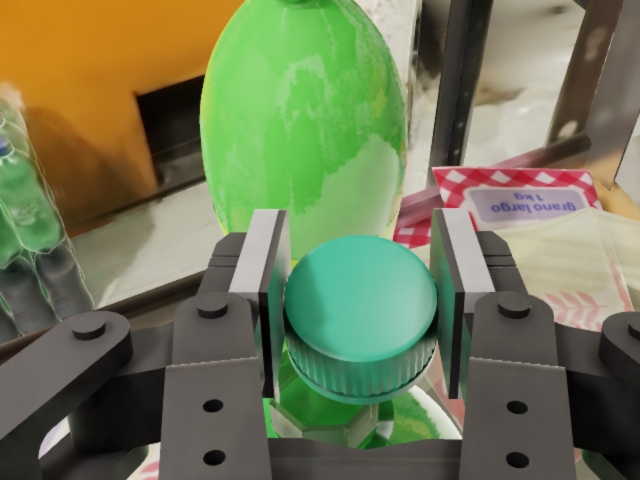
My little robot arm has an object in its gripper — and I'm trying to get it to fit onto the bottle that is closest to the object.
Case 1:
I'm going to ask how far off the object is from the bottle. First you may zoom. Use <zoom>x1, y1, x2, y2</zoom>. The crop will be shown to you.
<zoom>260, 180, 560, 480</zoom>
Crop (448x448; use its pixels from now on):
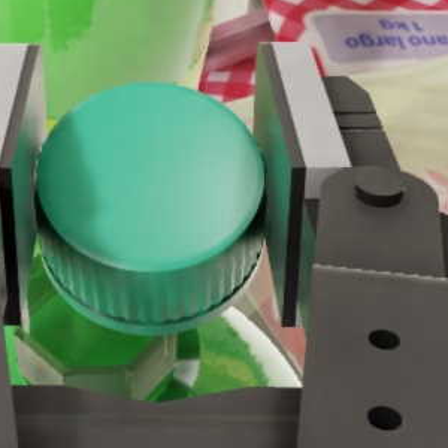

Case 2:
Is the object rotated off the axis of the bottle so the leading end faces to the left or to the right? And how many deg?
right, 1°
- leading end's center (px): [150, 233]
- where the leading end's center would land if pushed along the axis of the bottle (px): [149, 289]

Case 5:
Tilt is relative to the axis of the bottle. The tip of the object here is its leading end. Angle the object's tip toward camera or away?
toward

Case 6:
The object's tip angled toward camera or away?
away

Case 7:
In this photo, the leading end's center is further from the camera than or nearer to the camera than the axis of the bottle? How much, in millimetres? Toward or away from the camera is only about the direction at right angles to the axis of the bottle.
further, 1.8 mm
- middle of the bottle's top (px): [94, 300]
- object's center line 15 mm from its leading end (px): [149, 174]
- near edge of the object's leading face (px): [153, 335]
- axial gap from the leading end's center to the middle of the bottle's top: 15.3 mm
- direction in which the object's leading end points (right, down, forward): [0.05, 0.62, 0.79]
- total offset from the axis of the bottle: 8.5 mm
